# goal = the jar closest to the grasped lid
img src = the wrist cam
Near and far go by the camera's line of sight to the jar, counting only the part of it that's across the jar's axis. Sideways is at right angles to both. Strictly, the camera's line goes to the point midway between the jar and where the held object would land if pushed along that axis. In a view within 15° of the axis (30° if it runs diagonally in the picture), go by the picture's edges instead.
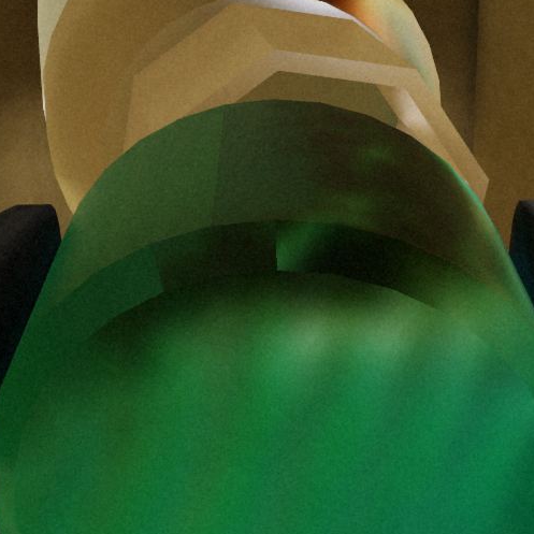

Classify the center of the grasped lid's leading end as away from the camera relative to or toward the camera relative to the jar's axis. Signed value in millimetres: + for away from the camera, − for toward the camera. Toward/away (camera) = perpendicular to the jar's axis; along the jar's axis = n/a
3

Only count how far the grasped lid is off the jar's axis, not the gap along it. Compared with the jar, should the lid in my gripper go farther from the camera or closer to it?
It should go closer to the camera.

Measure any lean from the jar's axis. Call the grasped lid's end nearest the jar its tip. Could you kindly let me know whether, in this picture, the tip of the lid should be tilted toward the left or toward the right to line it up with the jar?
The tip should be tilted toward the left.

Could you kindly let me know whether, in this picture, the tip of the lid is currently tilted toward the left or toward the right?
The tip is tilted toward the right.

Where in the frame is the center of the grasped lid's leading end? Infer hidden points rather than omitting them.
[282, 317]

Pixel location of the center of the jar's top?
[313, 228]

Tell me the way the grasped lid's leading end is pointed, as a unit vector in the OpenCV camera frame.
[0.04, -0.38, 0.93]

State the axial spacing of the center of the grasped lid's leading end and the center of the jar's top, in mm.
5 mm

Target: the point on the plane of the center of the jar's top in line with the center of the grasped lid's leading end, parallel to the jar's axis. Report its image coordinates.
[269, 286]
